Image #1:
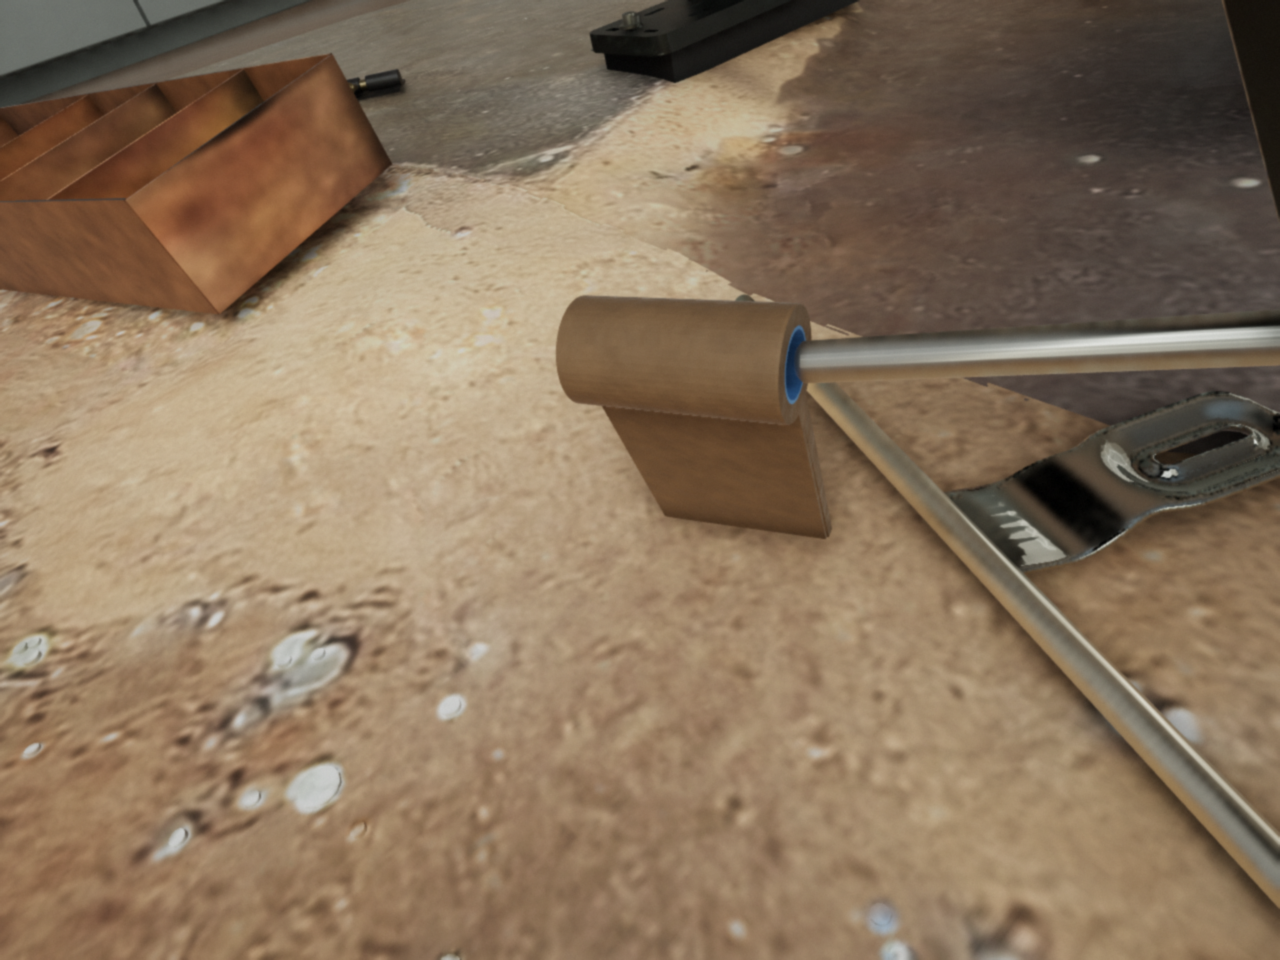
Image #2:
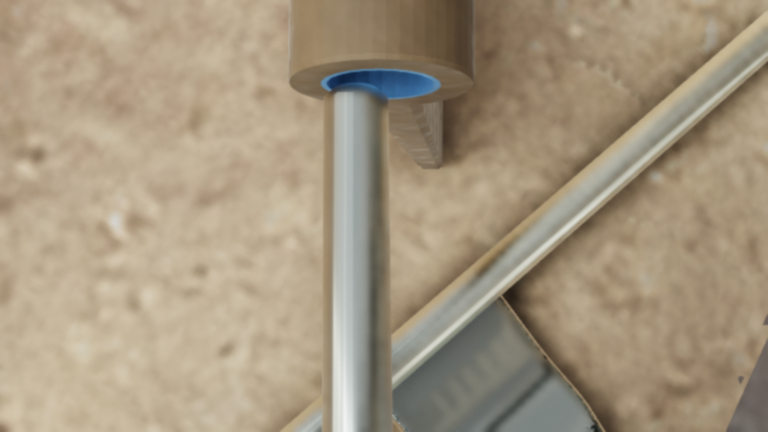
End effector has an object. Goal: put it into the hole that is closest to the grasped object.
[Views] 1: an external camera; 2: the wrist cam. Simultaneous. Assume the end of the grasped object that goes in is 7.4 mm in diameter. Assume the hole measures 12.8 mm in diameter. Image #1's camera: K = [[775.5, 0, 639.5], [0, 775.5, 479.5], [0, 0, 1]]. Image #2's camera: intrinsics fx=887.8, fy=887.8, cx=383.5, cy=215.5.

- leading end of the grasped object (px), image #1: (799, 362)
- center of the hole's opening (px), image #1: (795, 365)
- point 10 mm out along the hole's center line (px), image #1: (851, 369)
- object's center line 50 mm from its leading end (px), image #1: (1136, 345)
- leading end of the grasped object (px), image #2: (355, 91)
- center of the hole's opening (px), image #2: (380, 85)
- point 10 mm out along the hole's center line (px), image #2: (380, 168)
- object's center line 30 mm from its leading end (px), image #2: (357, 356)
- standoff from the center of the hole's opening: 0.16 cm
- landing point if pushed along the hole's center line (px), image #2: (355, 77)
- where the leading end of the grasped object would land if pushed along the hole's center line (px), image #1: (789, 361)

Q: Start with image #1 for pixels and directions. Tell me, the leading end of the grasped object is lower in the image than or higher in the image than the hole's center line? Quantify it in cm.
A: higher, 0.05 cm

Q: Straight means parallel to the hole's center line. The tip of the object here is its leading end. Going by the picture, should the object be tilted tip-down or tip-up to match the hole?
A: tip-up

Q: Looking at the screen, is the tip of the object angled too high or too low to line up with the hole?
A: Too low

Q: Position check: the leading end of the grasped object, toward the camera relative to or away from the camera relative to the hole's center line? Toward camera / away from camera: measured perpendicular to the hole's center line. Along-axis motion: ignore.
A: toward

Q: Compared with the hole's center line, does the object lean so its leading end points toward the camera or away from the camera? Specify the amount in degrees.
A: away, 4.3°

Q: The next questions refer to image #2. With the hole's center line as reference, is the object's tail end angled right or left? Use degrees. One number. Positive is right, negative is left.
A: +1.1

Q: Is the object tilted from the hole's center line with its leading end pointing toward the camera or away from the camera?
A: away

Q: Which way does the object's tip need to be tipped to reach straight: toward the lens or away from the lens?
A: Toward the lens, by 7.7°.
